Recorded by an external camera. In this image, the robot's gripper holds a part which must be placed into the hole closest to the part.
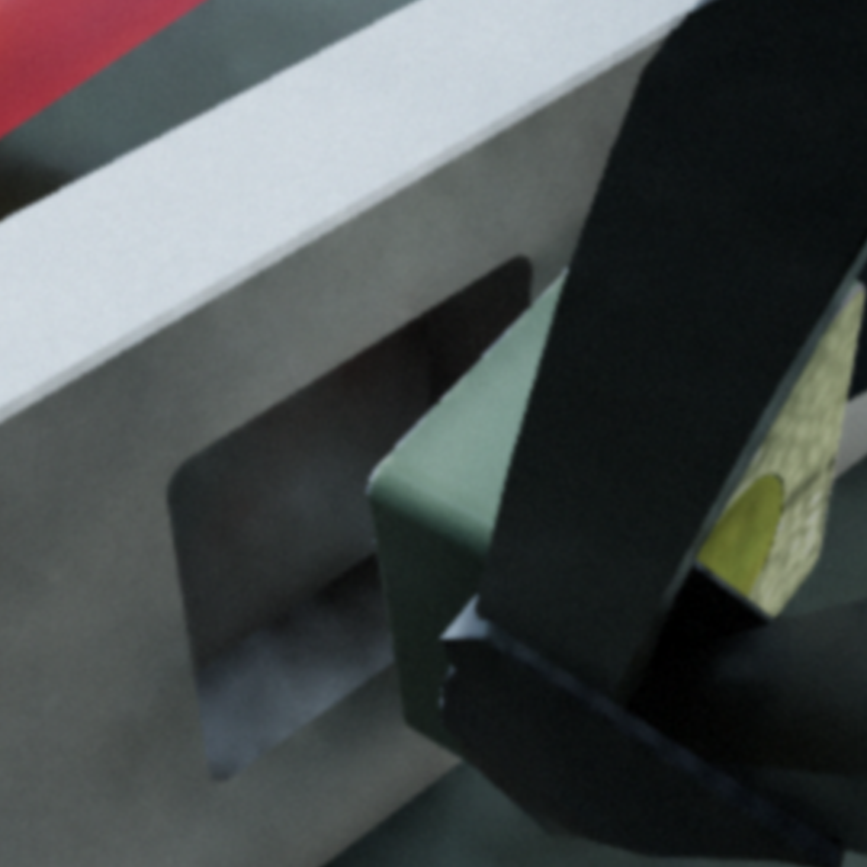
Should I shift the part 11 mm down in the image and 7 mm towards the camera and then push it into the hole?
No. Swing the part's rear end 5.9° down in the image and 5.9° towards the camera, pivoting on its leading end. Twist it 8.2° clockwise, as seen from its rear end. Then make that move, and push it straight in.

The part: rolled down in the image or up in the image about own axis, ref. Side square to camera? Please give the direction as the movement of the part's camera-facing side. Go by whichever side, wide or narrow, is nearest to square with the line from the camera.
Up
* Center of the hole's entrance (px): (365, 531)
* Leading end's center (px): (514, 476)
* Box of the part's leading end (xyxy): [361, 186, 641, 734]
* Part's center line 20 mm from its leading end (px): (716, 574)
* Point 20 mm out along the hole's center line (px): (533, 650)
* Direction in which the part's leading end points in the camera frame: [-0.72, -0.46, 0.53]
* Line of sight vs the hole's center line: 57.5°
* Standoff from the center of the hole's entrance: 5 mm
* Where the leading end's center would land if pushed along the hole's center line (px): (471, 448)
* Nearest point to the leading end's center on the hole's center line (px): (407, 560)
